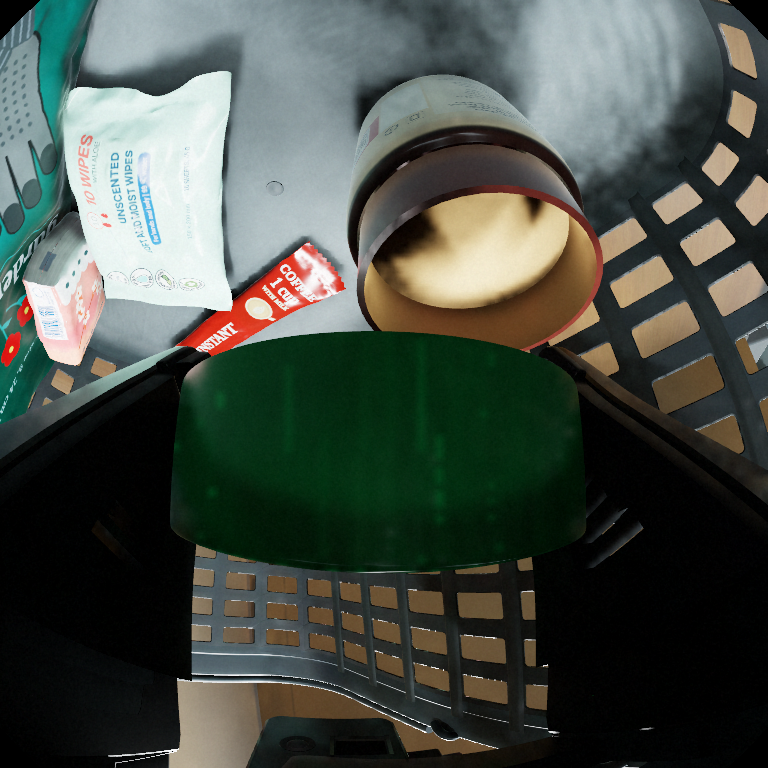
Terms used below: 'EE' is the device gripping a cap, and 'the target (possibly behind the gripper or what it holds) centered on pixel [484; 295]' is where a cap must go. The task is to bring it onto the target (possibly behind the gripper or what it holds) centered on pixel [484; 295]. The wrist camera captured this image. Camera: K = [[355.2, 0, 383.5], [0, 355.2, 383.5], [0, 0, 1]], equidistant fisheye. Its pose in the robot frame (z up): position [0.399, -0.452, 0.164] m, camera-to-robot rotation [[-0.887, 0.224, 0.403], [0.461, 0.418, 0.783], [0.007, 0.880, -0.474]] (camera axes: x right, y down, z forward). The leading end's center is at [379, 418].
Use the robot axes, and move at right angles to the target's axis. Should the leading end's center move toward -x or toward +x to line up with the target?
-x
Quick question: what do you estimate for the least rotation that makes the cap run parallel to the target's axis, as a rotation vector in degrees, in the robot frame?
[8, -5, 0]
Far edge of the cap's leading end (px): [405, 446]
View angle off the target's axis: 49 degrees
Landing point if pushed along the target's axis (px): [379, 289]
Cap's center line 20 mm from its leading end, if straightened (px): [379, 532]
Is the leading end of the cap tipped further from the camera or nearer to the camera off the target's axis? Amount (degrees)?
Nearer, 9 degrees
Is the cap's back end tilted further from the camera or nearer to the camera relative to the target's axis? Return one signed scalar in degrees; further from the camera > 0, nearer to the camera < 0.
9
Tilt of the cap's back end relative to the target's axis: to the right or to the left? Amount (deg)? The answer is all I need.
Left, 3 degrees
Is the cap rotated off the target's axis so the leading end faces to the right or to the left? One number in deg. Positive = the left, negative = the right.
-3
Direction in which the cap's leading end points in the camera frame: [0.01, -0.95, 0.32]
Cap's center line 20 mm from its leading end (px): [378, 532]
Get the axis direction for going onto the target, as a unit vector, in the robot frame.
[0.00, 0.00, -1.00]
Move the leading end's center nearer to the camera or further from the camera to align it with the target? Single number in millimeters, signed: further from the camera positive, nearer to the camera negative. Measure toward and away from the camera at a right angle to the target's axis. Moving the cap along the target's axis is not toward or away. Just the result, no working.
5.8
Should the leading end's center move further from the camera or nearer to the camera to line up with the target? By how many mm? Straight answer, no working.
Further, 5.8 mm
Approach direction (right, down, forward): [-0.01, -0.88, 0.47]
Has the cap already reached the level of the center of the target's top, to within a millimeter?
No
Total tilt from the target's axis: 9 degrees
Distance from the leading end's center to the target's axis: 24.4 mm
